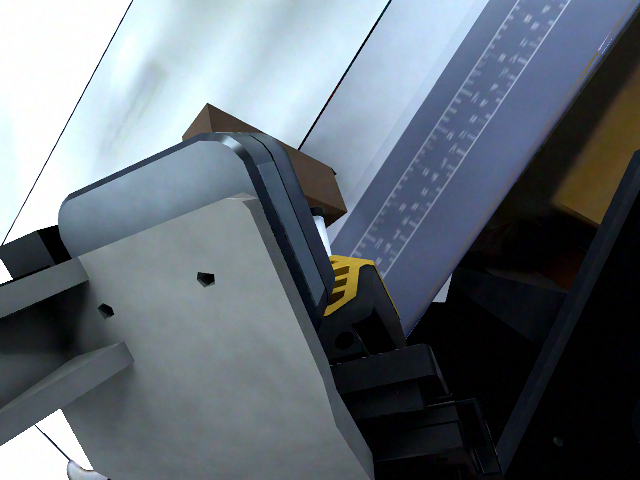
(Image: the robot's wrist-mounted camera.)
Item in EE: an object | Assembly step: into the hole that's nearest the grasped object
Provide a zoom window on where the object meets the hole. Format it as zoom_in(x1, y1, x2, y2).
zoom_in(270, 170, 370, 270)
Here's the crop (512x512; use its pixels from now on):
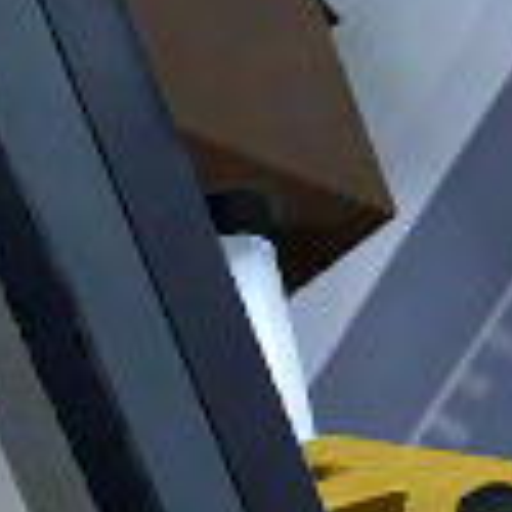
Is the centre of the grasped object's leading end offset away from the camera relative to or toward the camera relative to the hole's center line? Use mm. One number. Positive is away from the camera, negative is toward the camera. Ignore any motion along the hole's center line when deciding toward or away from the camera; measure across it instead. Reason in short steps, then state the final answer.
Leading end at (234, 256), hole at (222, 221)
Gap along the axis ≈ 1.6 mm
Pushed straight in, it lands at (230, 243)
Its miss has a component of 23.8 px away from the camera
Scale that way ≈ 5.34 px/mm
Offset = 23.8 / 5.34 = 4.5 mm
Final answer: 4.5
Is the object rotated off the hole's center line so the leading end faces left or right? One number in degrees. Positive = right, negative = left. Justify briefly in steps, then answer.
Leading end at (234, 256)
10 mm back along its center line: (248, 339)
If it were straight, that would be at (259, 336)
The difference has a component of 11.0 px left
At about 9.98 px/mm, that's 11.0 / 9.98 = 1.1 mm
Its tail end leans asin(1.1 / 10) = 6° that way, so its leading end points right
Final answer: 6
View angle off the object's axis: 57°
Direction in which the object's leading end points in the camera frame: [-0.15, -0.86, 0.49]
